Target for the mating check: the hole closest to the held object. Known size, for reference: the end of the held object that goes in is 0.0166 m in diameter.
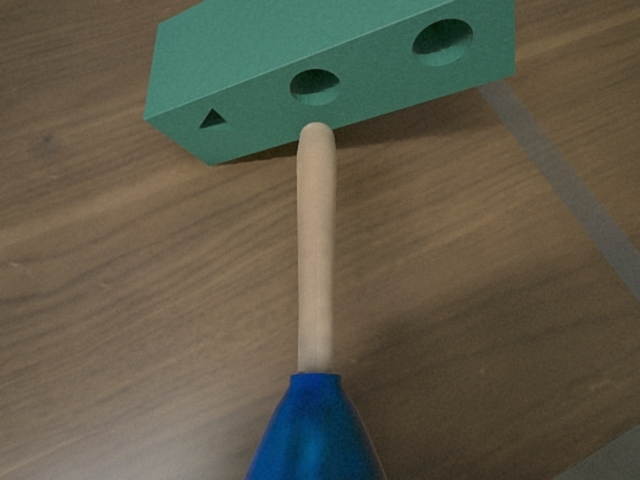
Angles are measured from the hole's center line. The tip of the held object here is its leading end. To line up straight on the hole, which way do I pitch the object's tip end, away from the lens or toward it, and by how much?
Toward the lens, 3°
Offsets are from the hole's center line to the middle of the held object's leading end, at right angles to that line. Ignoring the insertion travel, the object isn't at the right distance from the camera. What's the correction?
Bring it closer to the camera.
